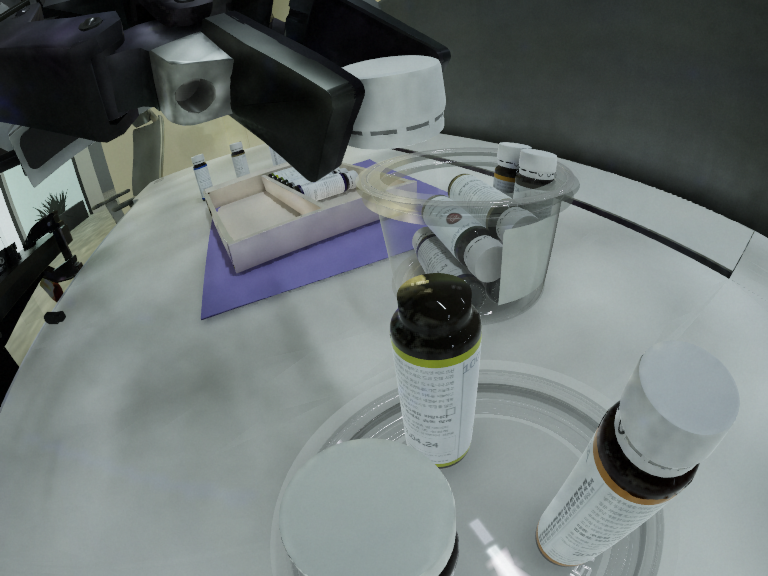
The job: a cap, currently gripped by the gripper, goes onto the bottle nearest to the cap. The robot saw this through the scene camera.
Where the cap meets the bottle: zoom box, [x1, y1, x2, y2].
[240, 80, 580, 420]
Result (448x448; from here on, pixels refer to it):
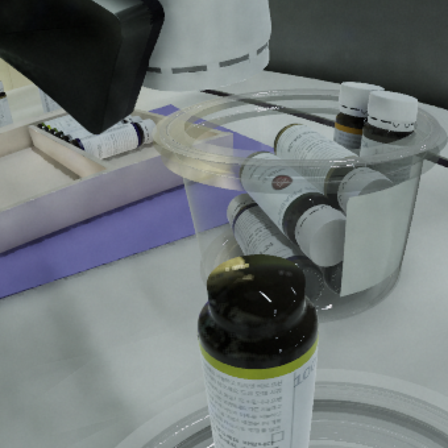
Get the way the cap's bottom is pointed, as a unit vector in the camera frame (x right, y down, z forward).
[0.15, 0.68, 0.72]
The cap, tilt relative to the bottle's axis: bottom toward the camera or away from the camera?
away
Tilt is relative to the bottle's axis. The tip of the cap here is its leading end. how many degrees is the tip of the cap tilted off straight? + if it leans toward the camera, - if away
-13°
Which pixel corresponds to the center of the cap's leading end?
(201, 64)
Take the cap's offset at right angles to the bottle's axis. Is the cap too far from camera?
Yes
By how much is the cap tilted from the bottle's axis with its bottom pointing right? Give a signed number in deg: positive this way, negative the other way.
1
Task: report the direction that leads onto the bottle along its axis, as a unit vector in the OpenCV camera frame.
[0.12, 0.83, 0.54]
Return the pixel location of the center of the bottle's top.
(255, 280)
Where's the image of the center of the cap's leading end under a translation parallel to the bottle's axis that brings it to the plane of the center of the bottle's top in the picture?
(224, 276)
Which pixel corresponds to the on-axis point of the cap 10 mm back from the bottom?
(191, 3)
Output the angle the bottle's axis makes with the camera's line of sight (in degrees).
56 deg
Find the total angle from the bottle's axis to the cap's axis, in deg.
13 deg
